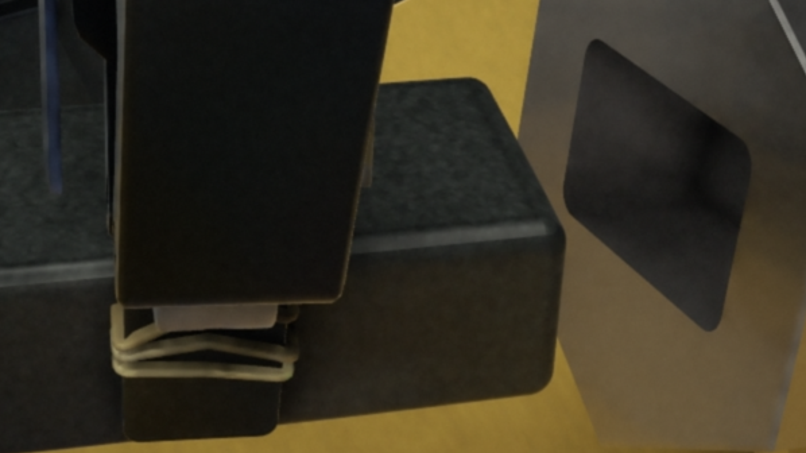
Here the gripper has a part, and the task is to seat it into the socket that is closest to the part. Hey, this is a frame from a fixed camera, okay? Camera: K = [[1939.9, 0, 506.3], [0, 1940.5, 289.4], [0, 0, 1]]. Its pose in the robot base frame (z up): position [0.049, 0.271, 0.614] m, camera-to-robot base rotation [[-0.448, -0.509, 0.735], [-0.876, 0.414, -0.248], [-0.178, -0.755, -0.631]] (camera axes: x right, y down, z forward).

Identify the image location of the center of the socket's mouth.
(650, 180)
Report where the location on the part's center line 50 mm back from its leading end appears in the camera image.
(209, 257)
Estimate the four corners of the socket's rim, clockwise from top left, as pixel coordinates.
(589, 31), (757, 150), (716, 341), (559, 205)
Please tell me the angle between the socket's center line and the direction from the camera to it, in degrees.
57°
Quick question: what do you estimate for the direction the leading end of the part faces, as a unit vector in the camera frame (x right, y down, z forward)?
[0.96, -0.10, 0.26]
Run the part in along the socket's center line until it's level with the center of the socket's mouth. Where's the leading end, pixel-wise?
(646, 218)
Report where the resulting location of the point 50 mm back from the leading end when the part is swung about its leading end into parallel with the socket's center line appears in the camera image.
(226, 253)
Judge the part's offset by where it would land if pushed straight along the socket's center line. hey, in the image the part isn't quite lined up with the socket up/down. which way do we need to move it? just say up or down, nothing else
up
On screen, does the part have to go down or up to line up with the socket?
Up
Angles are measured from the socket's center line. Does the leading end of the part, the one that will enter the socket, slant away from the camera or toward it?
toward
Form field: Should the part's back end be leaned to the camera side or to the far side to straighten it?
The back end should be leaned 13° to the camera side.
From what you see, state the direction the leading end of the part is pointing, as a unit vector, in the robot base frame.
[-0.19, -0.95, -0.26]
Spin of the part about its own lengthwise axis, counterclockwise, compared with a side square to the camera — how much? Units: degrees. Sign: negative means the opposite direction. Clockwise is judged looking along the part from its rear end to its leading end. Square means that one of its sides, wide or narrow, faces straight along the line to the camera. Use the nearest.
-34
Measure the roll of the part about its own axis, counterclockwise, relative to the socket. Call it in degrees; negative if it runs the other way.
-7
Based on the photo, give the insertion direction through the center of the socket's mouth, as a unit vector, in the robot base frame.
[0.00, -0.92, -0.39]
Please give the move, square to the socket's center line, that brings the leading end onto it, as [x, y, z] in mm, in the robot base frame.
[1.5, -2.5, 5.9]
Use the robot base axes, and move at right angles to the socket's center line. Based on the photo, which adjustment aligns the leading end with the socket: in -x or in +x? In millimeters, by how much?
+x, 1.5 mm
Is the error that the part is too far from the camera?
Yes
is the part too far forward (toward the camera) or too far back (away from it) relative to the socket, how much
too far back, 2.0 mm
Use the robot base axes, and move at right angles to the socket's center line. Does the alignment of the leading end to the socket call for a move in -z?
no
